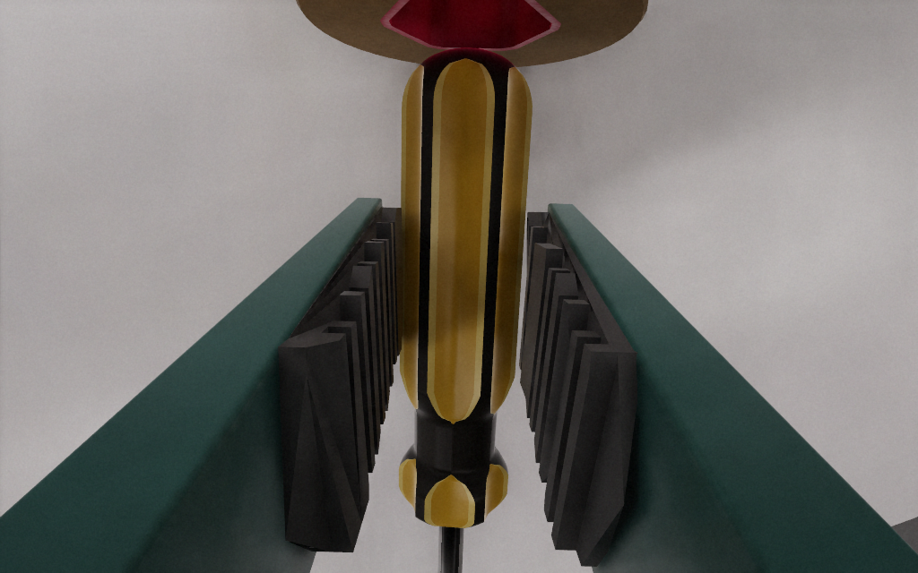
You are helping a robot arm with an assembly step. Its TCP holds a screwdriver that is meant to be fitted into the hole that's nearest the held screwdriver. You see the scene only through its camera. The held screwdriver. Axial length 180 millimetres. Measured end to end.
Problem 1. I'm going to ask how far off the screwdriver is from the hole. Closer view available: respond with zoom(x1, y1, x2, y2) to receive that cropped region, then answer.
zoom(160, 0, 720, 560)
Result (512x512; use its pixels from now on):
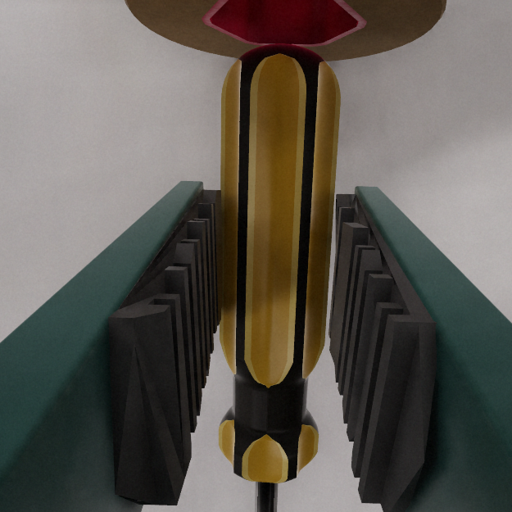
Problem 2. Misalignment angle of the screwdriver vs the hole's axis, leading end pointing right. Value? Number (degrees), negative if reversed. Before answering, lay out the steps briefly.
Leading end at [282, 47]
50 mm back along its center line: [272, 324]
If it were straight, that would be at [272, 325]
The difference has a component of 0.2 px right
At about 5.13 px/mm, that's 0.2 / 5.13 = 0.0 mm
Its rear end leans asin(0.0 / 50) = 0° that way
=> 0
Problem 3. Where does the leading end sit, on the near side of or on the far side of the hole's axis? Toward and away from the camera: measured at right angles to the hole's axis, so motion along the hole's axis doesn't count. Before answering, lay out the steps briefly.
Leading end at [282, 47], hole at [283, 22]
Gap along the axis ≈ 3.2 mm
Pushed straight in, it lands at [283, 27]
Its miss has a component of 4.4 px to the far side
Scale that way ≈ 2.12 px/mm
Offset = 4.4 / 2.12 = 2.1 mm
=> Far side
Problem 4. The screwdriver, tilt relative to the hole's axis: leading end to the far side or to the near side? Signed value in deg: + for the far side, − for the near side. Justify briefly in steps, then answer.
Leading end at [282, 47]
50 mm back along its center line: [272, 324]
If it were straight, that would be at [272, 325]
The difference has a component of 1.7 px to the far side
At about 1.76 px/mm, that's 1.7 / 1.76 = 1.0 mm
Its rear end leans asin(1.0 / 50) = 1° that way, so its leading end points to the near side
=> -1
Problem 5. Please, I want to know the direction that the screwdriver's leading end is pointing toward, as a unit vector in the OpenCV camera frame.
[0.03, -0.98, -0.22]
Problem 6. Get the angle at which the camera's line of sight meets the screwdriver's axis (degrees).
76°
